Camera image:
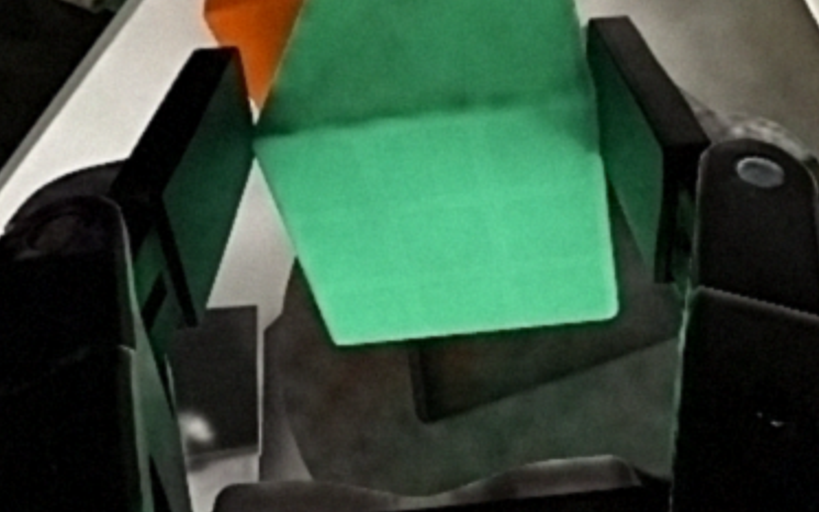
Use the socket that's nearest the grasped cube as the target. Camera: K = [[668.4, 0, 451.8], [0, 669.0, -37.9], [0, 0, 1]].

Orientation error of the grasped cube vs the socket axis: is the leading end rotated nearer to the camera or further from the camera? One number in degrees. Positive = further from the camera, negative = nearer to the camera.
-4.1

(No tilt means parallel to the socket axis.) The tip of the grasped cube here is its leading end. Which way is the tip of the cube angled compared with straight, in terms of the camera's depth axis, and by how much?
Toward the camera, 4.1°

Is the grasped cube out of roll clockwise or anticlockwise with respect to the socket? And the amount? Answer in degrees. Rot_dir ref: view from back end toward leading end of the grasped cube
11.6° clockwise

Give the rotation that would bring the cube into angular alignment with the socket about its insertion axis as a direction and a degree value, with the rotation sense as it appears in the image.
anticlockwise 11.6 deg

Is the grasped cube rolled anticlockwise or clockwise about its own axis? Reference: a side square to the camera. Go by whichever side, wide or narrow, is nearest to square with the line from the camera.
Clockwise
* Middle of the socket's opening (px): (520, 256)
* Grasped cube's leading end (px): (472, 225)
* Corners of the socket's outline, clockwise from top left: (386, 202), (597, 128), (698, 329), (416, 429)
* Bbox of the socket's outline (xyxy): [386, 128, 698, 429]
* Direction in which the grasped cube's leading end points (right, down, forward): [0.21, 0.85, 0.48]
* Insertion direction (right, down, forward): [0.27, 0.79, 0.55]
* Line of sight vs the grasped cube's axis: 40.1°
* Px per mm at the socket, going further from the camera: 3.7
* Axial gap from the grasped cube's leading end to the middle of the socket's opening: 17.7 mm
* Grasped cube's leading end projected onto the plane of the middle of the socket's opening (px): (490, 265)
